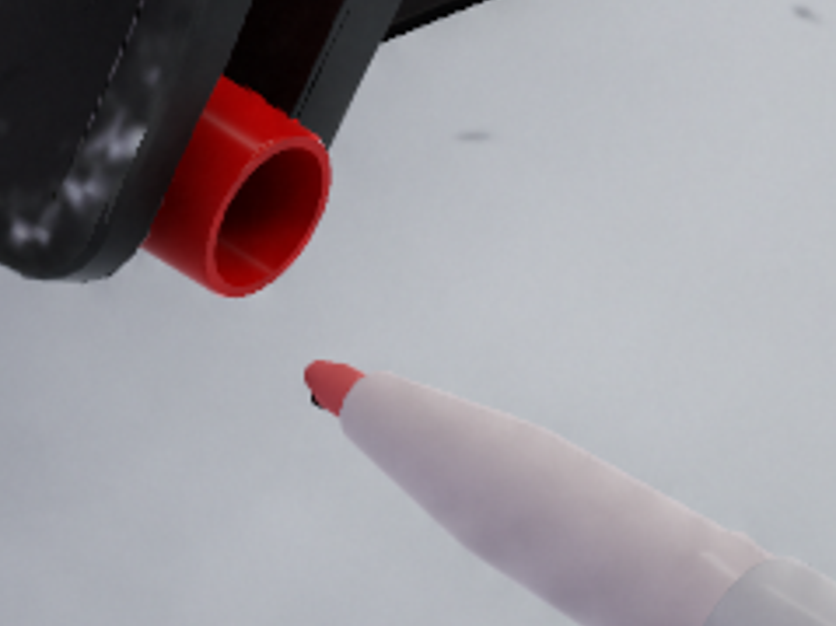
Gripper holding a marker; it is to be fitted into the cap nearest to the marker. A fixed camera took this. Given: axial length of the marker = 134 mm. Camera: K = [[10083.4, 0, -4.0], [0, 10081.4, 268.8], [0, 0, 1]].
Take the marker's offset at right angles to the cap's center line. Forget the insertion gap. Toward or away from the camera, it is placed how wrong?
Too far away from the camera
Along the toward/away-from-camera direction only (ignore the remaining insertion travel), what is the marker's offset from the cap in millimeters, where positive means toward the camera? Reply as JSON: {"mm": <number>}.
{"mm": -3.1}
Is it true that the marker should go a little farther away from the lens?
No
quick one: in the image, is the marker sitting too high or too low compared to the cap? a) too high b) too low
b
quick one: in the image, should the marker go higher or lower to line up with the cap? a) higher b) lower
a
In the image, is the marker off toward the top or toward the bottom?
Bottom
